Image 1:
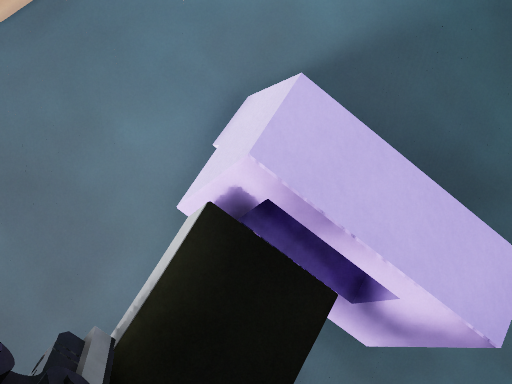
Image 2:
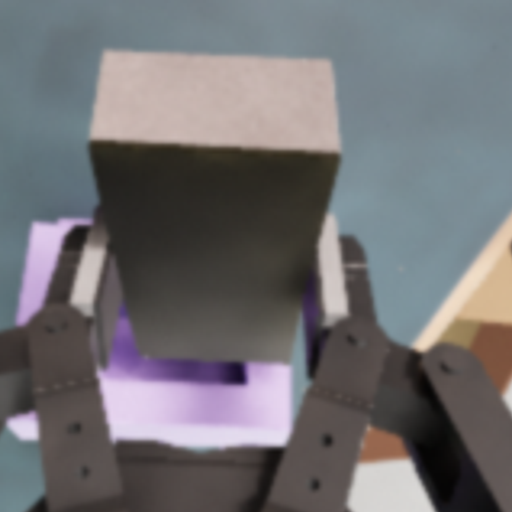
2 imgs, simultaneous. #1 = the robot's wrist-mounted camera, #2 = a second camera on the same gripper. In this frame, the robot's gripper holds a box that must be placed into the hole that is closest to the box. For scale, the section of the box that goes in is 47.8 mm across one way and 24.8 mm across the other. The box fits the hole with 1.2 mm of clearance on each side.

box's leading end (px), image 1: (259, 252)
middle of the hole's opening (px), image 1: (313, 256)
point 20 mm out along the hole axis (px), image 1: (283, 311)
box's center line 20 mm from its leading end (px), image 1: (225, 308)
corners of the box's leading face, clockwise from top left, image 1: (185, 212), (209, 199), (339, 294), (301, 296)
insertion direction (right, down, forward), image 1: [0.49, -0.77, 0.40]
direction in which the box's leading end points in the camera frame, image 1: [0.50, -0.79, 0.36]
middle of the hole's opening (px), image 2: (172, 341)
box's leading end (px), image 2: (216, 324)
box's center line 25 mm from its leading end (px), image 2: (217, 290)
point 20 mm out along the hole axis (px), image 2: (169, 319)
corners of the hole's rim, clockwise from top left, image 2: (100, 299), (248, 305), (247, 385), (91, 379)
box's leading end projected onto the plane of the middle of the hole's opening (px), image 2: (216, 332)
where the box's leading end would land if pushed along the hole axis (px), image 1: (272, 230)
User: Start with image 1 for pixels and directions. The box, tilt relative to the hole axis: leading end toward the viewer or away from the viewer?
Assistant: toward
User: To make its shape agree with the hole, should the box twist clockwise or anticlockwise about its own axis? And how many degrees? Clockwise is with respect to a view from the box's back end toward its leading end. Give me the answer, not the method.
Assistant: 1 degree anticlockwise
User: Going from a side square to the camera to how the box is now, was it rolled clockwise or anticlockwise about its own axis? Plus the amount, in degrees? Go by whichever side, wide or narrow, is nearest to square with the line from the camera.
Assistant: 17 degrees clockwise
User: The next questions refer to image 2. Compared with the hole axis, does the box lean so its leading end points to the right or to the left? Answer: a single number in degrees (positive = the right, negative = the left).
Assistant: 0
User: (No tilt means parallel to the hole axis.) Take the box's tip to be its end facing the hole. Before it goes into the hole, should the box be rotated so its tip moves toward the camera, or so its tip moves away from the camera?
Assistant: It should be rotated so its tip moves away from the camera.
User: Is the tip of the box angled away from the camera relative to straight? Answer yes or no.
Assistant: no
